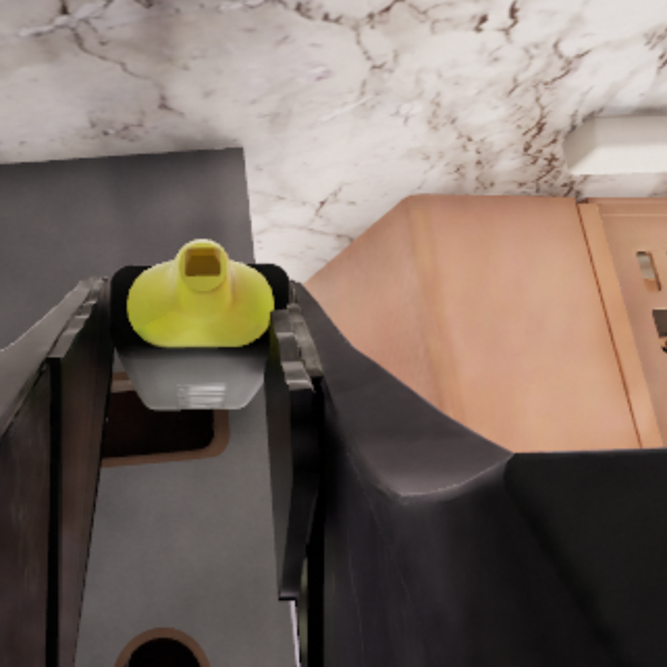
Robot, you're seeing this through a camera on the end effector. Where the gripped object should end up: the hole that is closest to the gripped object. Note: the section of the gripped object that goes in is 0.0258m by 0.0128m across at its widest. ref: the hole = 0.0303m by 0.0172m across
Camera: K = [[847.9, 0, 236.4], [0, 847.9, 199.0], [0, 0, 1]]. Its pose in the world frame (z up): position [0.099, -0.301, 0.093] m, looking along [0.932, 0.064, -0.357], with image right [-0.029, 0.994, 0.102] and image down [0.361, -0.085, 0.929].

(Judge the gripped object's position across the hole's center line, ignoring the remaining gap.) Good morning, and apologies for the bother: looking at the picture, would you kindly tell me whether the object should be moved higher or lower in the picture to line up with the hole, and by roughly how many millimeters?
Lower, by 7.1 mm

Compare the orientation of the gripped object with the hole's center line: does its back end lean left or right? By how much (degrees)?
Right, 1.4°

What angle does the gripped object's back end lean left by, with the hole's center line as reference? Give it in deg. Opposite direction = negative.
-1.4

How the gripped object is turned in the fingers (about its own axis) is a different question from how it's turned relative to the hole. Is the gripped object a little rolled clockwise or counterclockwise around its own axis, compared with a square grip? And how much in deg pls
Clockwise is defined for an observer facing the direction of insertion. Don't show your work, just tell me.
Counterclockwise, 1.4°

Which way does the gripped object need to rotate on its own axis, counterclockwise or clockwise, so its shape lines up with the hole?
Counterclockwise

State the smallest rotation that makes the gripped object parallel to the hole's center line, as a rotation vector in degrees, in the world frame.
[0, 0, 1]

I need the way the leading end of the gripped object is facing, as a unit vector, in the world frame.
[1.00, -0.02, 0.00]

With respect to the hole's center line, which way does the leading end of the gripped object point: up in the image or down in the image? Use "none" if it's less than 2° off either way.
none

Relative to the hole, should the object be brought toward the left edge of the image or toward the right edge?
It should be brought toward the left edge.

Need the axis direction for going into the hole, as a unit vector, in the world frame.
[1.00, 0.00, 0.00]

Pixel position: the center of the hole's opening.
[147, 416]

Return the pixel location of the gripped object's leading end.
[196, 383]

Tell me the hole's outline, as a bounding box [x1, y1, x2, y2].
[80, 373, 216, 460]

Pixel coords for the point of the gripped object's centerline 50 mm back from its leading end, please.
[198, 337]

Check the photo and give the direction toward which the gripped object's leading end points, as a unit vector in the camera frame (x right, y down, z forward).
[-0.05, 0.37, 0.93]

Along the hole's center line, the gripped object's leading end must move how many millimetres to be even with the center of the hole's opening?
Can't tell exactly from nearly end-on: roughly 0 to 15 mm. A look from the side would help.

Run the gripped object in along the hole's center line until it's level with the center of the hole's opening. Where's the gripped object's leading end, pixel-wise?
[196, 384]

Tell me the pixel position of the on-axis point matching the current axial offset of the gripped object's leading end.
[147, 415]
